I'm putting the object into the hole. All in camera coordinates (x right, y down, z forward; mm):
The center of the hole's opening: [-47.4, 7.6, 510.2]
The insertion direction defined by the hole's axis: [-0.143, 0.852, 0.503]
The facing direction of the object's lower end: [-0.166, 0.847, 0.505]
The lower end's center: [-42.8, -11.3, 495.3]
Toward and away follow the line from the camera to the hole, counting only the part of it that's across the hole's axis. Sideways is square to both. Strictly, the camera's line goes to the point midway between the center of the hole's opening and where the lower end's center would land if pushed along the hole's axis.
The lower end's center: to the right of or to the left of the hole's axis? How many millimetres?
right, 1 mm

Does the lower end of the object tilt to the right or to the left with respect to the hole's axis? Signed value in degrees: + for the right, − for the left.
-1

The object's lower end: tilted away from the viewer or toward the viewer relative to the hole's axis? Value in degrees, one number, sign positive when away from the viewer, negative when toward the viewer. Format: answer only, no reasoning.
0

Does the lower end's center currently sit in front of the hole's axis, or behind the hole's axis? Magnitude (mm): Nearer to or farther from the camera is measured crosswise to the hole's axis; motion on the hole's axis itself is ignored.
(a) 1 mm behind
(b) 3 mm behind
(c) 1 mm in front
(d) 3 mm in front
d
